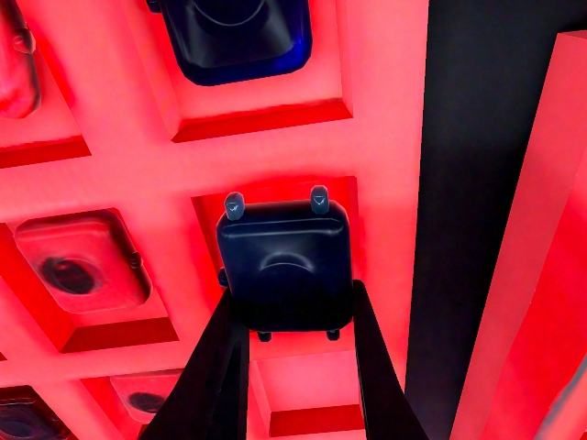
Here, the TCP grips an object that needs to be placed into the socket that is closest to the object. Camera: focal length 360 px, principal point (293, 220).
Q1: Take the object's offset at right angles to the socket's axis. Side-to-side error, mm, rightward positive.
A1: 0.9 mm

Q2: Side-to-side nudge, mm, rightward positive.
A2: -0.9 mm

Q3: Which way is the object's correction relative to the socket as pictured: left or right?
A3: Left

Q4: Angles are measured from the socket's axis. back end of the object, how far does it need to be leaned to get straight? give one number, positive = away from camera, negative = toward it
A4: +2°

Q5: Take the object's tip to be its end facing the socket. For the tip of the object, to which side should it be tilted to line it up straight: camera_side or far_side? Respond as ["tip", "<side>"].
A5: ["tip", "camera_side"]

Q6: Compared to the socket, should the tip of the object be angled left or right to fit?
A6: Left.

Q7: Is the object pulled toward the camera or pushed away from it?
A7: pulled

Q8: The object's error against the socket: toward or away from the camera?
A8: Toward
